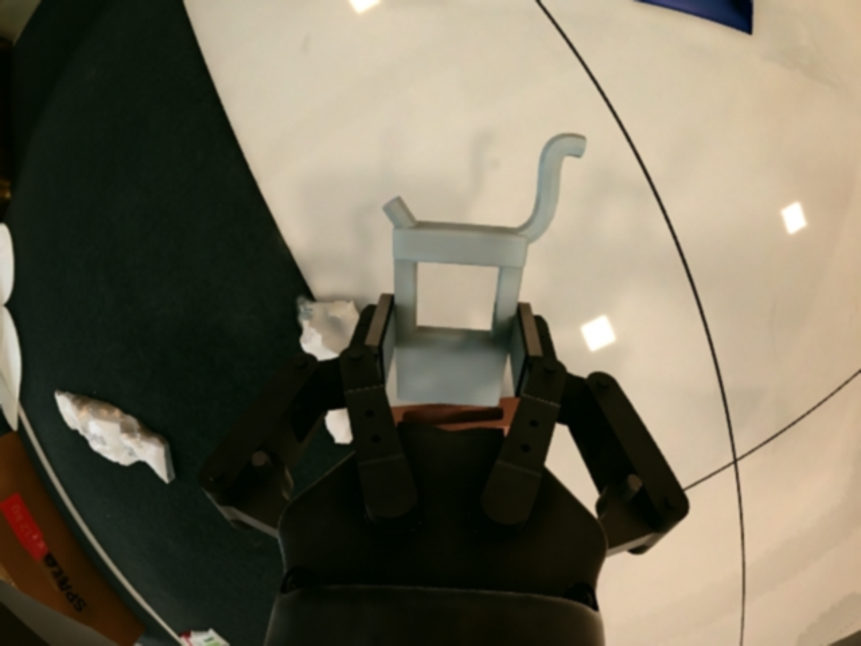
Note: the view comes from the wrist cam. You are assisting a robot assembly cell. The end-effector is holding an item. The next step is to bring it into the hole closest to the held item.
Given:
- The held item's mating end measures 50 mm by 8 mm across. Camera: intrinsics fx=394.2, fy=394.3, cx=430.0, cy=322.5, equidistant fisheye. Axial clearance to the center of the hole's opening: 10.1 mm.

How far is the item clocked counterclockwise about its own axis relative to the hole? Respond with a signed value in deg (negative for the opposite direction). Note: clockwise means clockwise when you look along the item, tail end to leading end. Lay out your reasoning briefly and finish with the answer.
Across its leading end, its midline runs from (397, 396) to (497, 402)
Matched to the hole, that would run from (397, 395) to (497, 403)
So it's rolled about 1° counterclockwise
=> 1
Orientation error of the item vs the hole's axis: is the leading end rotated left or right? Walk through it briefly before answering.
Leading end at (447, 399)
50 mm back along its center line: (454, 315)
If it were straight, that would be at (426, 319)
The difference has a component of 28.7 px right
At about 2.4 px/mm, that's 28.7 / 2.4 = 12.0 mm
Its tail end leans asin(12.0 / 50) = 14° that way, so its leading end points left
=> Left
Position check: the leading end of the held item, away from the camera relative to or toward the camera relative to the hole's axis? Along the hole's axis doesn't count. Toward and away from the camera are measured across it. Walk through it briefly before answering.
Leading end at (447, 399), hole at (451, 415)
Gap along the axis ≈ 10.1 mm
Pushed straight in, it lands at (451, 412)
Its miss has a component of 3.1 px away from the camera
Scale that way ≈ 1.46 px/mm
Offset = 3.1 / 1.46 = 2.1 mm
=> Away
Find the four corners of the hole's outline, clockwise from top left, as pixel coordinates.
(403, 411), (503, 403), (504, 419), (400, 427)
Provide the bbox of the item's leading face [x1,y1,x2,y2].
[396, 390, 497, 408]
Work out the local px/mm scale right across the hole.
2.0
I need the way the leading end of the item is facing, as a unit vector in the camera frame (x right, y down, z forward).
[-0.03, 0.82, 0.57]
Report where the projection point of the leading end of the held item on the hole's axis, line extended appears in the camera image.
(448, 402)
